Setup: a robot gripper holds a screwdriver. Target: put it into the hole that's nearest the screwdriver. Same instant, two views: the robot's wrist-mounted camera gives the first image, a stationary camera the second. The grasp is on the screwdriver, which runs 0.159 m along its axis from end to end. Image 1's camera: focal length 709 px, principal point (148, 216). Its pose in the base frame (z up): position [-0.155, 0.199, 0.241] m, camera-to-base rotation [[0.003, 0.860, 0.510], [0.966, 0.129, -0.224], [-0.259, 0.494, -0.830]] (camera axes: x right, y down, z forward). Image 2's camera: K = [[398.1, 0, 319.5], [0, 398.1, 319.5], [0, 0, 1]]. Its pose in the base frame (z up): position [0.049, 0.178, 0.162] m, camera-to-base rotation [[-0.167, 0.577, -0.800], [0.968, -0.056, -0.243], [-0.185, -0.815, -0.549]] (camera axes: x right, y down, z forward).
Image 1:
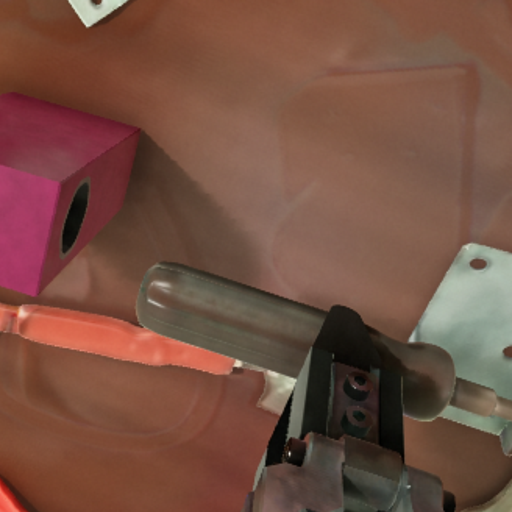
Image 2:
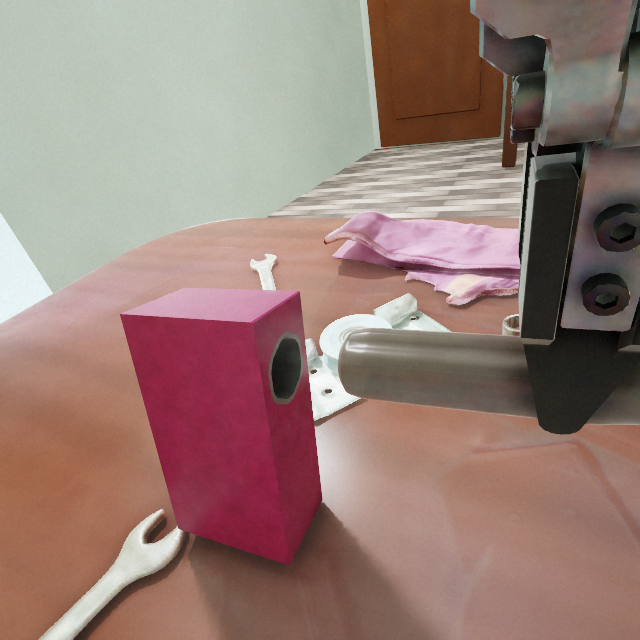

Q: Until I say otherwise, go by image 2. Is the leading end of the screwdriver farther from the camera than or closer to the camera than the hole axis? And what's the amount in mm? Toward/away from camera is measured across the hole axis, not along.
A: 14.4 mm closer
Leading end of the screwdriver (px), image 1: (141, 289)
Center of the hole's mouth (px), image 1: (75, 217)
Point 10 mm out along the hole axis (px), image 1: (107, 227)
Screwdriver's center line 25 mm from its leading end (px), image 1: (227, 317)
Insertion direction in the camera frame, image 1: [-0.95, -0.29, 0.12]
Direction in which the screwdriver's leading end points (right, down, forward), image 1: [-0.95, -0.29, 0.14]
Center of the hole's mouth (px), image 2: (287, 368)
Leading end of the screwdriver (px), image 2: (344, 361)
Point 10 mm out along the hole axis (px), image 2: (313, 371)
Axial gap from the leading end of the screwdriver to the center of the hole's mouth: 25.3 mm
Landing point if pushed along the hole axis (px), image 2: (267, 354)
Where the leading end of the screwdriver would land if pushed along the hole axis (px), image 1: (56, 262)
